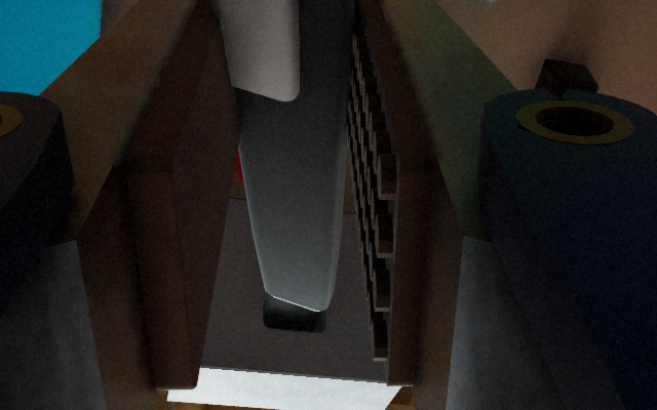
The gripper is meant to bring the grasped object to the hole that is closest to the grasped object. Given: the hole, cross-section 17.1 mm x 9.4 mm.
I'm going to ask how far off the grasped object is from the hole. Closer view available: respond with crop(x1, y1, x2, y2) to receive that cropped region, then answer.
crop(100, 20, 490, 410)
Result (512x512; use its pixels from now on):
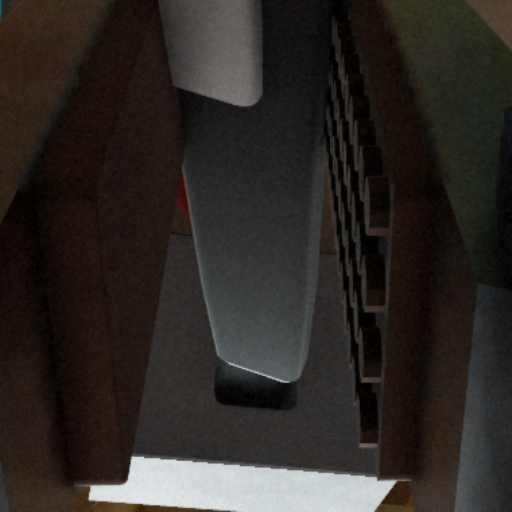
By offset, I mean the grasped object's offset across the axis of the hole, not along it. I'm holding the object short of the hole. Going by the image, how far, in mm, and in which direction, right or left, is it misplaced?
0.9 mm, left
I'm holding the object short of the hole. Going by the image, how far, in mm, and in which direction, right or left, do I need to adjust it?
0.9 mm, right
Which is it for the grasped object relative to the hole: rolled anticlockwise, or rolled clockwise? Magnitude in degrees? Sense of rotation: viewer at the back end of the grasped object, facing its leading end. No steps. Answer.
18° clockwise
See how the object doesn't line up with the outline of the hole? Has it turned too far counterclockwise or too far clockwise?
clockwise
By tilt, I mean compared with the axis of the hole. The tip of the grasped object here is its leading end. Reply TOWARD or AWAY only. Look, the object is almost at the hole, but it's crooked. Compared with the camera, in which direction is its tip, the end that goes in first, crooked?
AWAY
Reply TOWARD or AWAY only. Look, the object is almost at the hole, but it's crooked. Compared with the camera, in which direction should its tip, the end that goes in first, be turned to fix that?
TOWARD
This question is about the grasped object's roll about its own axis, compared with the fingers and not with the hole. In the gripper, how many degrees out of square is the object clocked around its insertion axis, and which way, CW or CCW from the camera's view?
20° CW
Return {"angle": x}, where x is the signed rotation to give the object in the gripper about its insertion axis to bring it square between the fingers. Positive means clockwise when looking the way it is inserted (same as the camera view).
{"angle": -20}
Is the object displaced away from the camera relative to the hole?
No
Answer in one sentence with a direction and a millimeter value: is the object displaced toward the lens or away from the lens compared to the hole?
It is displaced 12.3 mm toward the lens.
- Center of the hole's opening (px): x=256, y=386
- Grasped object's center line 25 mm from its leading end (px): x=260, y=308
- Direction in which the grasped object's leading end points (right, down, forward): [-0.02, 0.40, 0.92]
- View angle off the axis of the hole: 31°
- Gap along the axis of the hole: 30.3 mm
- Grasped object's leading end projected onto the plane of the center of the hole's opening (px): x=231, y=435
